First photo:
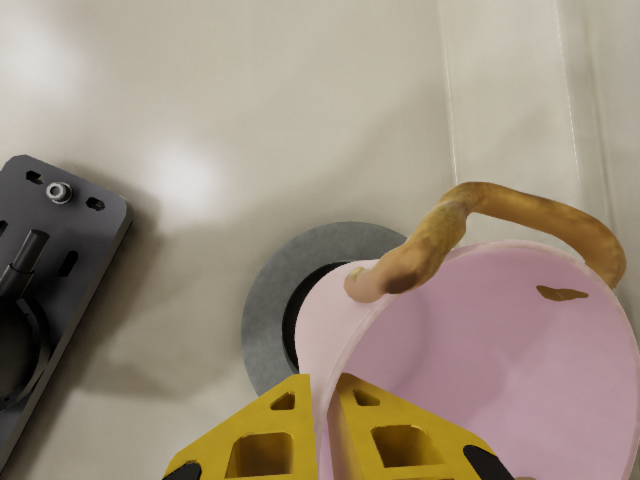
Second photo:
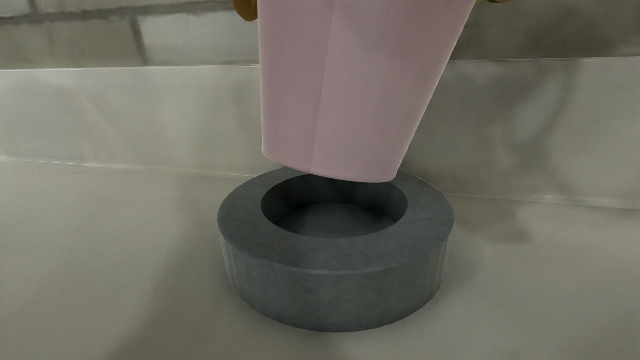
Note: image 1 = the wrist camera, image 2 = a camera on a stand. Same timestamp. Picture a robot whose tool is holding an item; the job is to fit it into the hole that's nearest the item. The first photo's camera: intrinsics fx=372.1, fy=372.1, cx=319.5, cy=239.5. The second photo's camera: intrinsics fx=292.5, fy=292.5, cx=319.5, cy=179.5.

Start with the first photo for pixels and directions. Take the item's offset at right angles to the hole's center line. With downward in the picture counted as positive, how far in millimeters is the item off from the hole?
-2.8 mm

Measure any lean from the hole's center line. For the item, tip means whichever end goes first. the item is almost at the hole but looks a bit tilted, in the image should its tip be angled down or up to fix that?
its tip should be angled down.

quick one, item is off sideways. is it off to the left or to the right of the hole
to the right

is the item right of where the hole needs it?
yes

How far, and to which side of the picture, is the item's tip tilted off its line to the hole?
10.7° to the left

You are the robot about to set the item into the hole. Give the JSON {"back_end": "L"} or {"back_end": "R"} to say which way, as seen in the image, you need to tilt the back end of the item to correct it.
{"back_end": "L"}

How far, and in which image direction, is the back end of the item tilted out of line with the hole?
10.7° to the right
